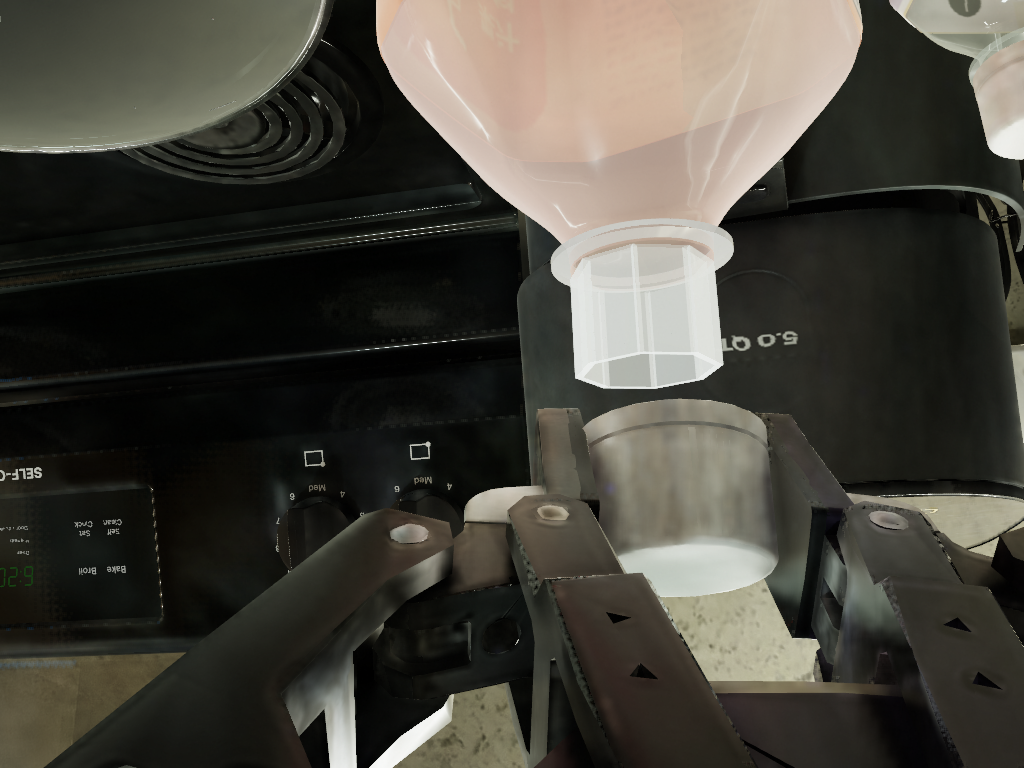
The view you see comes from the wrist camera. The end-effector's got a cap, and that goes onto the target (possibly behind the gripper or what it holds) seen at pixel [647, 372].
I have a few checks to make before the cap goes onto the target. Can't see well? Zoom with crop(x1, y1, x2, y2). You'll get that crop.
crop(530, 250, 980, 700)
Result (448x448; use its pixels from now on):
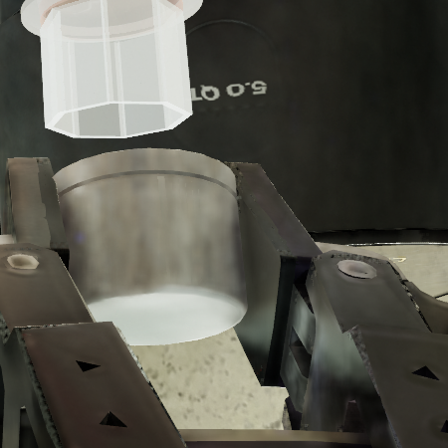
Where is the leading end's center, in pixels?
[138, 187]
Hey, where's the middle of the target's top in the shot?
[116, 121]
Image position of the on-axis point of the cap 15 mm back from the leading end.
[145, 271]
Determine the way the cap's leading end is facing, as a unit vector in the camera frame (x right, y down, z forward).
[0.00, -0.88, 0.48]
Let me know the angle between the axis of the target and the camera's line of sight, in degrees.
75
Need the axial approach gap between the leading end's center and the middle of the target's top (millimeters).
14.1
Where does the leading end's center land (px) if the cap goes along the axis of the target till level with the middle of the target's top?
[131, 108]
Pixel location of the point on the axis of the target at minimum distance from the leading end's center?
[122, 197]
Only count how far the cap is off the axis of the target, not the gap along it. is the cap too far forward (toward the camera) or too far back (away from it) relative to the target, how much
too far forward, 8.2 mm
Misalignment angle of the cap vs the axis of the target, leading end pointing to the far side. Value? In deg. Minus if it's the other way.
+13
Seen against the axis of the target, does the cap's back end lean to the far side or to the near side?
near side
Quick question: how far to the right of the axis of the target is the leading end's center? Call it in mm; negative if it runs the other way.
+2.9
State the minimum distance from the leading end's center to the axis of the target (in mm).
8.7
